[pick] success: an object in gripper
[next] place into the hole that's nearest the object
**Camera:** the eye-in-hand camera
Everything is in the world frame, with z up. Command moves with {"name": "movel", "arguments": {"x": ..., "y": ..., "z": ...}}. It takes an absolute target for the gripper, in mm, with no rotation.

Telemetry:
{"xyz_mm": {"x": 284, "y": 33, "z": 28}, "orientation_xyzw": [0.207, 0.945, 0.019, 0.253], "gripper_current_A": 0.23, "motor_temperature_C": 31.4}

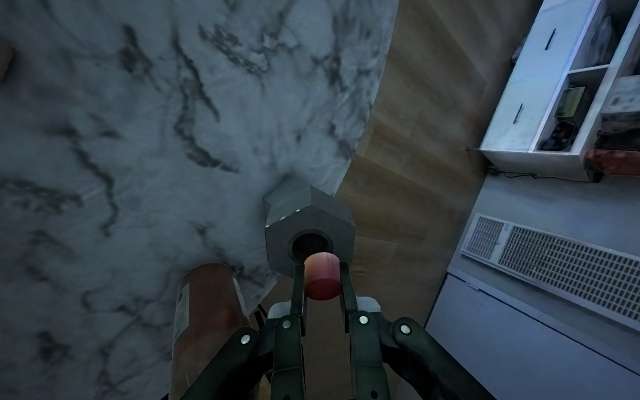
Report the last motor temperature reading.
31.4 C
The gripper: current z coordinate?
28 mm
